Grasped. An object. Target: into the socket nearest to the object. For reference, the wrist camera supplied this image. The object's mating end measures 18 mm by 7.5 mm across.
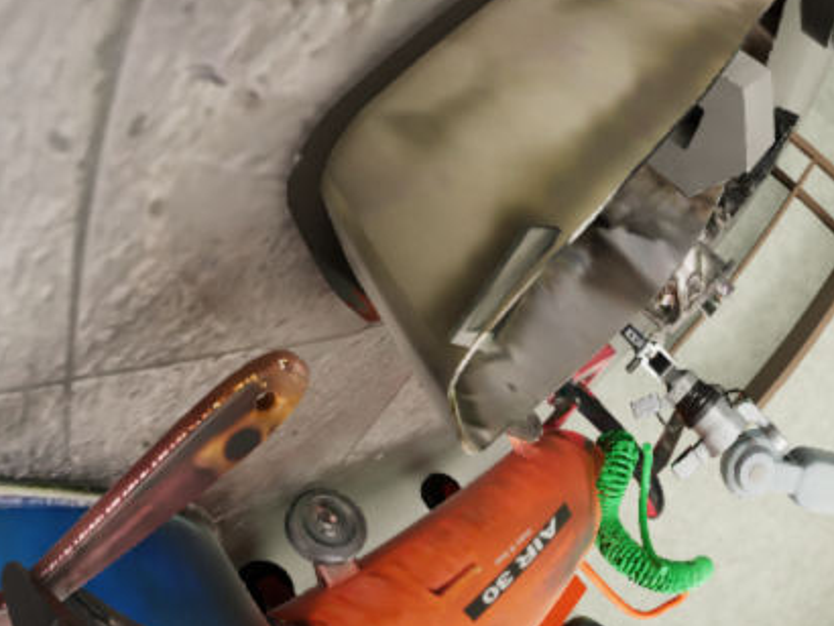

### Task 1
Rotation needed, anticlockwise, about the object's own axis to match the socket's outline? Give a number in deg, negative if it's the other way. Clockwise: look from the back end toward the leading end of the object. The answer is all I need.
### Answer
-22
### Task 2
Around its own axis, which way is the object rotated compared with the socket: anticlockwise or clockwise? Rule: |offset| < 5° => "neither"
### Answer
anticlockwise
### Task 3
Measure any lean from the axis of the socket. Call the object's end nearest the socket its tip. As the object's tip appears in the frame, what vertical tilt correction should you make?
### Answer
Tip tilted down
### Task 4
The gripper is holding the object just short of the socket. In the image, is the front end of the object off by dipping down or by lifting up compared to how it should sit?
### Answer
up
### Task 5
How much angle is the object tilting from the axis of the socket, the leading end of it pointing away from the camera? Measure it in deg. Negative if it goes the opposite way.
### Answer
-4
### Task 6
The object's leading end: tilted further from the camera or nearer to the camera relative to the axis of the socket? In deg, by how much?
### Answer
nearer, 4°
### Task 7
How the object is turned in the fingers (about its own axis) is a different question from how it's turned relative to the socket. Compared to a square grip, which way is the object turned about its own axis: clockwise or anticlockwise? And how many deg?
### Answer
anticlockwise, 14°
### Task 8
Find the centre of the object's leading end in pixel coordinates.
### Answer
(301, 359)
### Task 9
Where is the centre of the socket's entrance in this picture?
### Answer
(684, 122)
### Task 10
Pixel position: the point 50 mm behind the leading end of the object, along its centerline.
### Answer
(147, 497)
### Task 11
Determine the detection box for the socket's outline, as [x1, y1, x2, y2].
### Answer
[663, 93, 705, 151]
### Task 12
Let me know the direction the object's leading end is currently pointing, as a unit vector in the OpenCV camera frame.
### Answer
[0.73, -0.65, 0.20]
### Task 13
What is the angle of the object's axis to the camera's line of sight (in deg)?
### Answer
85°
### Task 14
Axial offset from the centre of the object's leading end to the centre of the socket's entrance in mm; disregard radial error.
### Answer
190.0 mm
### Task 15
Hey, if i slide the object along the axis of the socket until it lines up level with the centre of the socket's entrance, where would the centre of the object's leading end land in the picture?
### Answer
(683, 122)
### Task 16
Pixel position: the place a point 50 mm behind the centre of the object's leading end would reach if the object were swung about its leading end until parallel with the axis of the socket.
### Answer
(119, 466)
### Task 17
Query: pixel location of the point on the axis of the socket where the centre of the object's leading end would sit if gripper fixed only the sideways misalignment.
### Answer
(302, 360)
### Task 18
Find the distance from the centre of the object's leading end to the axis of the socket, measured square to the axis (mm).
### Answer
0.2 mm
